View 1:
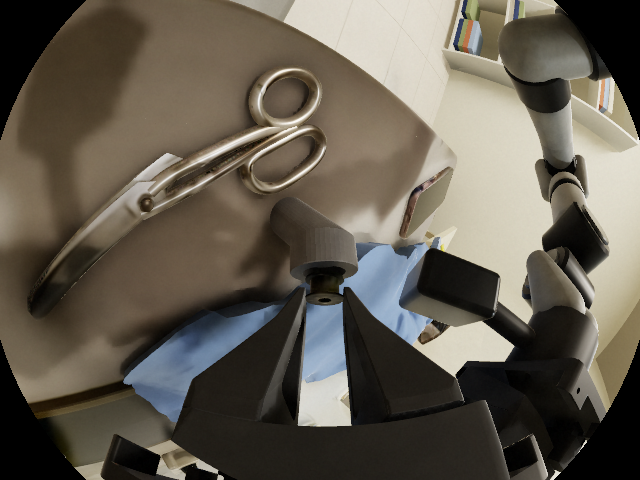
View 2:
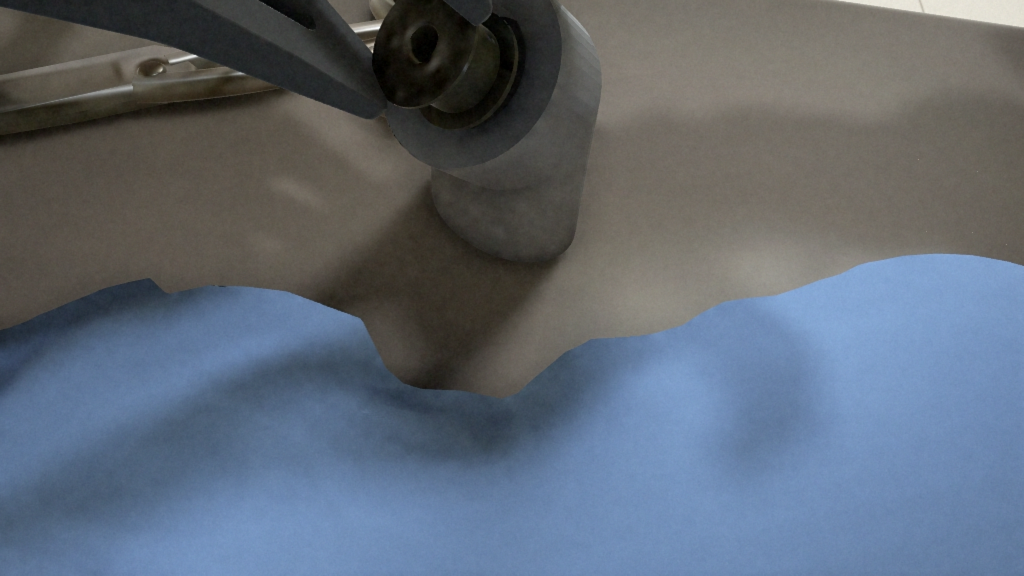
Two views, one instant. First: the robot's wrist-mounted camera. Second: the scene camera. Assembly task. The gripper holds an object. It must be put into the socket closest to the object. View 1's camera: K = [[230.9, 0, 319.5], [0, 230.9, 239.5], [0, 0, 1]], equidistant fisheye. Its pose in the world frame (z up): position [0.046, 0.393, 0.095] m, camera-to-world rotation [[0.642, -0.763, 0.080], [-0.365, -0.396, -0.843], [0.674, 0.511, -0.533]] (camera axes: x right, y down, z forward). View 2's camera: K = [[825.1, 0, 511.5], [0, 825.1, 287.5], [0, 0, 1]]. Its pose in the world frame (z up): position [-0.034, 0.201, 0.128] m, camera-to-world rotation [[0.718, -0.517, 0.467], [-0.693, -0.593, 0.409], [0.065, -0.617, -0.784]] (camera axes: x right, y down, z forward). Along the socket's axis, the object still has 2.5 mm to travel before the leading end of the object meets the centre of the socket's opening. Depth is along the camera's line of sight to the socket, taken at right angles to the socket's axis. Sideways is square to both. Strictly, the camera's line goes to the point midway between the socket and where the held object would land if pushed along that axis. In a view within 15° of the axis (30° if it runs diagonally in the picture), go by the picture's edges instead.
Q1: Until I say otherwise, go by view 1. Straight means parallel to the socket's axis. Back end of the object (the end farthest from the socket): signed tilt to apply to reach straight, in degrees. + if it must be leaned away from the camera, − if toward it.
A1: 7°
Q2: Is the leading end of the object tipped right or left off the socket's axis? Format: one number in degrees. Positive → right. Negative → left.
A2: 3
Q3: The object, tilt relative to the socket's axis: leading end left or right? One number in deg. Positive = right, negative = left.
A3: 3
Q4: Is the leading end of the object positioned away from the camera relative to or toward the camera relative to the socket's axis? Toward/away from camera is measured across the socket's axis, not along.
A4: away
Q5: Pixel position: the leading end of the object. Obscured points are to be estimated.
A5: [324, 279]
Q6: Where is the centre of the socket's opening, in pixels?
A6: [324, 273]
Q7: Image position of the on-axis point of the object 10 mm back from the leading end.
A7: [324, 297]
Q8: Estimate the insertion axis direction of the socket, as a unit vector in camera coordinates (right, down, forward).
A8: [-0.04, -0.90, 0.44]
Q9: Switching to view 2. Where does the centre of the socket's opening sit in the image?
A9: [466, 65]
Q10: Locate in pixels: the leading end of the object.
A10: [465, 71]
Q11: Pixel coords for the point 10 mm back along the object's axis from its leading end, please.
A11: [427, 46]
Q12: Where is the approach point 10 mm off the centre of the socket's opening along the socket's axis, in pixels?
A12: [434, 44]
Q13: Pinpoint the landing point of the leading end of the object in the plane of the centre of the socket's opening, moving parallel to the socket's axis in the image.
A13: [473, 76]
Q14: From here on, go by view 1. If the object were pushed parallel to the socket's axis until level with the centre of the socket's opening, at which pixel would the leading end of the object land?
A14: [324, 274]
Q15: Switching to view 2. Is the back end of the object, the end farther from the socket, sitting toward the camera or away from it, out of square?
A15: Away from it
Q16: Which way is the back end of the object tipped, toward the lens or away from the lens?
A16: Away from the lens
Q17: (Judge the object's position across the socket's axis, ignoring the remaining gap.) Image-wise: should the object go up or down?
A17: Up
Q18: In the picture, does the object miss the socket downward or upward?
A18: It misses downward in the picture.
